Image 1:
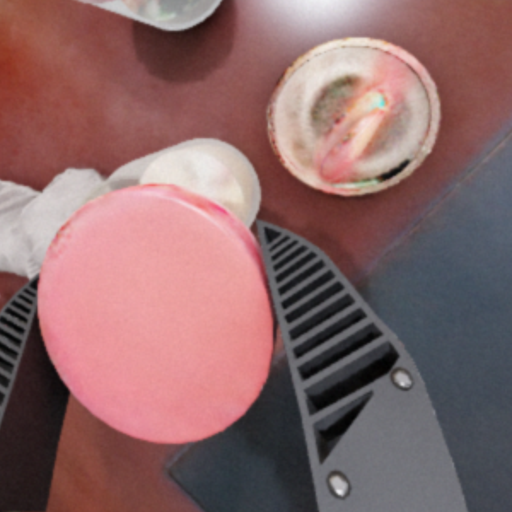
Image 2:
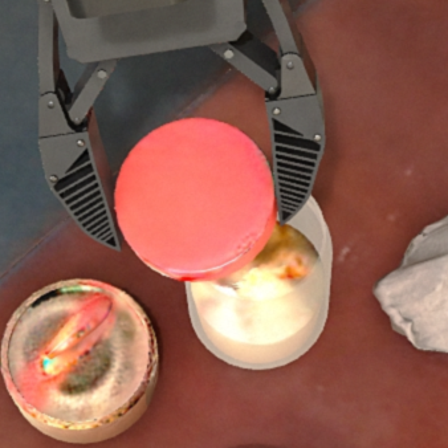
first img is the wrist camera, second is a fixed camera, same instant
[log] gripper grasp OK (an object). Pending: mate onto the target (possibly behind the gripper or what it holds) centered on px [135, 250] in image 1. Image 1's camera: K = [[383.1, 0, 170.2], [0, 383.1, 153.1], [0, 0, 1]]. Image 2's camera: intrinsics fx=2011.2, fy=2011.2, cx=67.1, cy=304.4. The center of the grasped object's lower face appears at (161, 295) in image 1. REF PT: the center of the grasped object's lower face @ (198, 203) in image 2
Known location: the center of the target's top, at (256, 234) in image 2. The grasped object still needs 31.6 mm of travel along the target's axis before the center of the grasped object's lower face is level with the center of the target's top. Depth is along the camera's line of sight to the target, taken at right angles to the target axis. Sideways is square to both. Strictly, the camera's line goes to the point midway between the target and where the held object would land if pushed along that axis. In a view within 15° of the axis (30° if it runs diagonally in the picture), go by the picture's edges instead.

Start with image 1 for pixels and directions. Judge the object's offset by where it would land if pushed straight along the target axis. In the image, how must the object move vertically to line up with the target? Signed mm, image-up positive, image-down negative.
+18.1 mm
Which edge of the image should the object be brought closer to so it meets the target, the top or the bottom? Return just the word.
top
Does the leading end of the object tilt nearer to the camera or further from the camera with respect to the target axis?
Further
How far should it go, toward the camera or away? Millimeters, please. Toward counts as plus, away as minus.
-18.4 mm
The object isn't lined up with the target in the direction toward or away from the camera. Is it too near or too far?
Too near
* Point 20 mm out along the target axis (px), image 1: (110, 270)
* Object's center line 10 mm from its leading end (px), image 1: (149, 308)
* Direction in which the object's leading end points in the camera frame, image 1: [0.32, -0.02, 0.95]
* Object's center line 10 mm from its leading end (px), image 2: (195, 198)
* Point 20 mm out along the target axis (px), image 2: (255, 219)
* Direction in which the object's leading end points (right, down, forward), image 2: [0.19, 0.19, 0.96]
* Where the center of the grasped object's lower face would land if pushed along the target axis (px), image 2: (200, 228)
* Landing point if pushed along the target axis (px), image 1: (193, 256)
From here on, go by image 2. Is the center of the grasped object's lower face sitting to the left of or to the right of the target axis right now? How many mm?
25.3 mm left
